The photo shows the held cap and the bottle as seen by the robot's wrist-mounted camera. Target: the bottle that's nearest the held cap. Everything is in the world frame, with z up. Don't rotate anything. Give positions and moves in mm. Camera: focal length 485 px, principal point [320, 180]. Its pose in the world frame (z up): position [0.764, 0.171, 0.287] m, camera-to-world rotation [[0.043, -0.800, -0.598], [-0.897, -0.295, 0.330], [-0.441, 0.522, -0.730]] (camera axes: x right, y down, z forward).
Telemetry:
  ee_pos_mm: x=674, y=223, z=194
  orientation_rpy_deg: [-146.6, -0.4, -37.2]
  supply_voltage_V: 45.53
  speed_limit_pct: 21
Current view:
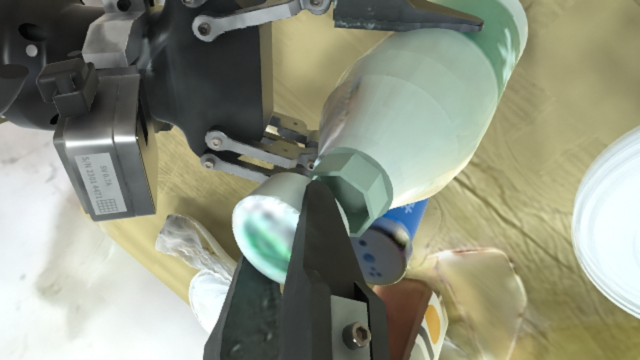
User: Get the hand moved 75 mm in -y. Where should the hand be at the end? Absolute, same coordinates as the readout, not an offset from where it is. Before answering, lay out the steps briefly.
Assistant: Now at x=674, y=223, z=194
Move by x=0, y=-75, z=0
x: 674 + 0 = 674
y: 223 - 75 = 148
z: 194 + 0 = 194
=> x=674, y=148, z=194
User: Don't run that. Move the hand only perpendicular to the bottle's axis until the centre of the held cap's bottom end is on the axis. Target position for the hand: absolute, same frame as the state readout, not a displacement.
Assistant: x=674, y=217, z=194
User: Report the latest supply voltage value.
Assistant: 45.53 V
